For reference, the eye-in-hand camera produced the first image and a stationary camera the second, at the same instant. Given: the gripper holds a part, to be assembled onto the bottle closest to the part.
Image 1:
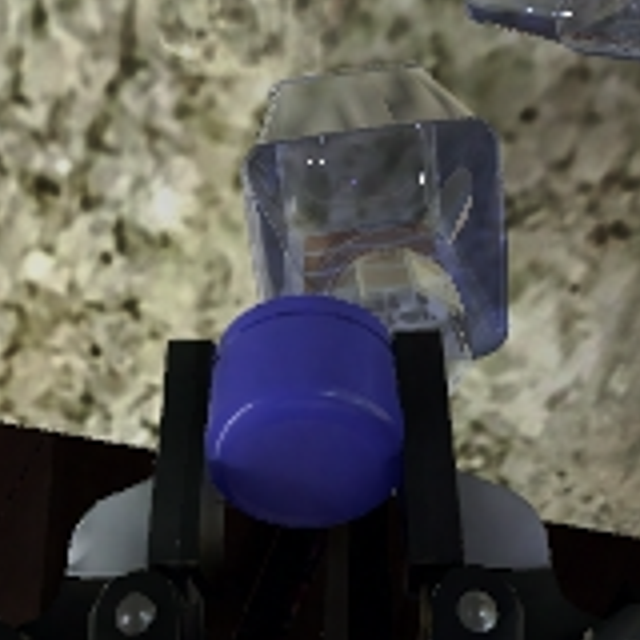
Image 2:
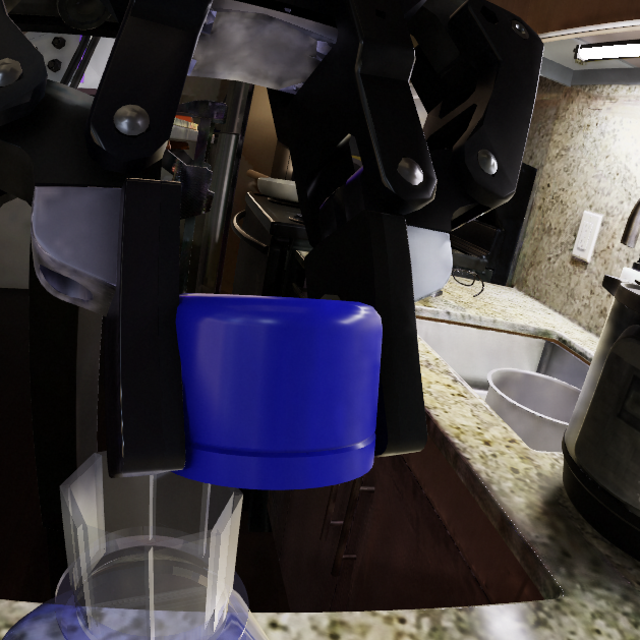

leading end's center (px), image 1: (306, 368)
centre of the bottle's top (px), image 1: (401, 353)
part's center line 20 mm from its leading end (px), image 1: (306, 458)
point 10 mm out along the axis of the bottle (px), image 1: (407, 380)
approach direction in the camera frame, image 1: [0.01, -0.37, 0.93]
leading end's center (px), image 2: (264, 453)
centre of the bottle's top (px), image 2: (151, 490)
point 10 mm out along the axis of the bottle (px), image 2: (152, 427)
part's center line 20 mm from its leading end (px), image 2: (271, 314)
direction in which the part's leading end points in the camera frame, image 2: [-0.07, 0.97, 0.24]
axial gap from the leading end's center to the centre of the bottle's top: 4.8 mm
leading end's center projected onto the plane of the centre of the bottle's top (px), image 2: (260, 481)
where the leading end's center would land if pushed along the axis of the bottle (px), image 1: (307, 356)
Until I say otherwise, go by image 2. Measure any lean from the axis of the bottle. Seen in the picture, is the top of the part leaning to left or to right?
left
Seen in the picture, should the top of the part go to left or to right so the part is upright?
right
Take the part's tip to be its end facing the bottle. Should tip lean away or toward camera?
away
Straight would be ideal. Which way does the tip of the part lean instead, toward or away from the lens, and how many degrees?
Toward the lens, 15°
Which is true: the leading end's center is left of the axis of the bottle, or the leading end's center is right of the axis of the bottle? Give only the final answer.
right
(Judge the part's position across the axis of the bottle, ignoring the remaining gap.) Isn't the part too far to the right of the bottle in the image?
Yes
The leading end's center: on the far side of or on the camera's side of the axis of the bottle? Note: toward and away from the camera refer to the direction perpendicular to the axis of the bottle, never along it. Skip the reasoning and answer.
far side
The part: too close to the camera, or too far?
Too far
